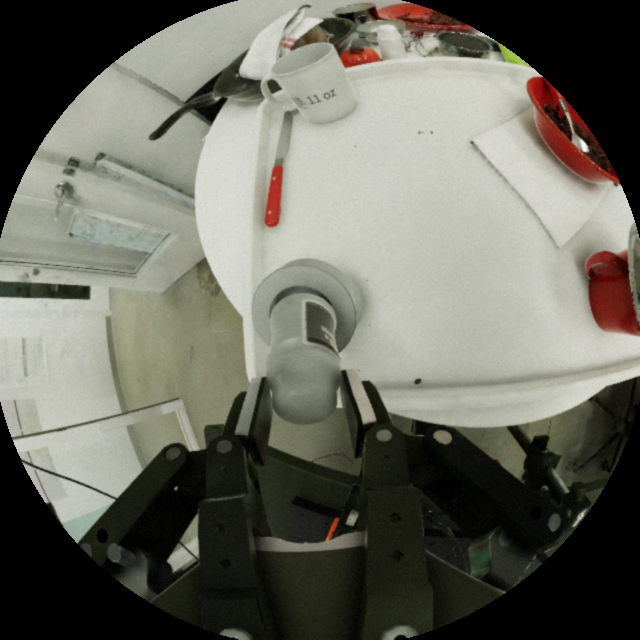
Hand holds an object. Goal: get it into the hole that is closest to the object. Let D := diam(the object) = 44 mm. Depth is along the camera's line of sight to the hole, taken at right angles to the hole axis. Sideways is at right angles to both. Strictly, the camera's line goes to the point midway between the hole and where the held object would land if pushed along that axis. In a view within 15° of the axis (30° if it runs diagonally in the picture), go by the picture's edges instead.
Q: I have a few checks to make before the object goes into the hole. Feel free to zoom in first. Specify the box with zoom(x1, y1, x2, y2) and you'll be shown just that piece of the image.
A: zoom(220, 240, 420, 440)
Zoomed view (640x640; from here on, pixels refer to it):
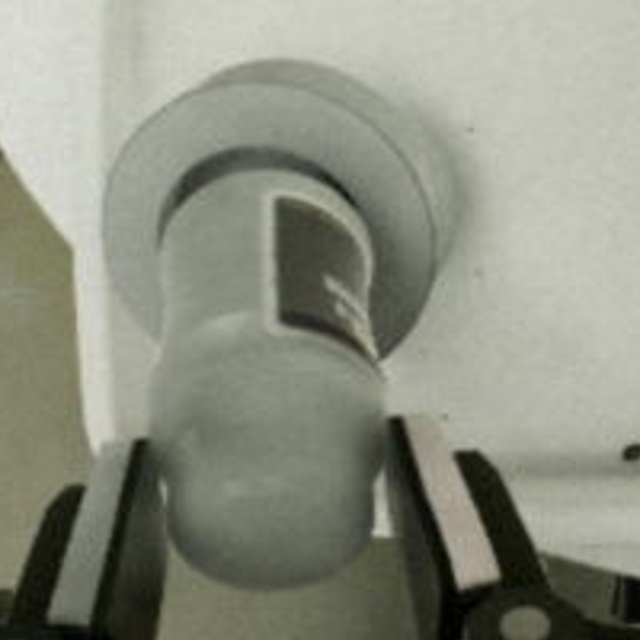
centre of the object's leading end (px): (265, 264)
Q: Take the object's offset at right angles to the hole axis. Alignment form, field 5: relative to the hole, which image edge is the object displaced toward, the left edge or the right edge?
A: Right edge
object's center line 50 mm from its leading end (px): (268, 438)
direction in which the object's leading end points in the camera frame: [-0.07, -0.52, 0.85]
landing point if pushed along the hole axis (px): (274, 246)
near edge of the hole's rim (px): (307, 158)
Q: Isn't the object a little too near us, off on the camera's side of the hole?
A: Yes
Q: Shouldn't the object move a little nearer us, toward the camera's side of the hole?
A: No
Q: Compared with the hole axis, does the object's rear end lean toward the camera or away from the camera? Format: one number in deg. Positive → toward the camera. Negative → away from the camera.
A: -1.0
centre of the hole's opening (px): (261, 252)
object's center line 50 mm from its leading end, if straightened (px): (198, 407)
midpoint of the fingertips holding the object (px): (270, 465)
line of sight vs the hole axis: 27.5 degrees
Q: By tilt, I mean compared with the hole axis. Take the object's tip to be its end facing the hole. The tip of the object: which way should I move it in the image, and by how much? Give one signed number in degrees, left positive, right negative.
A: -13.5°
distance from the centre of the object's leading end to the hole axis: 3.4 mm
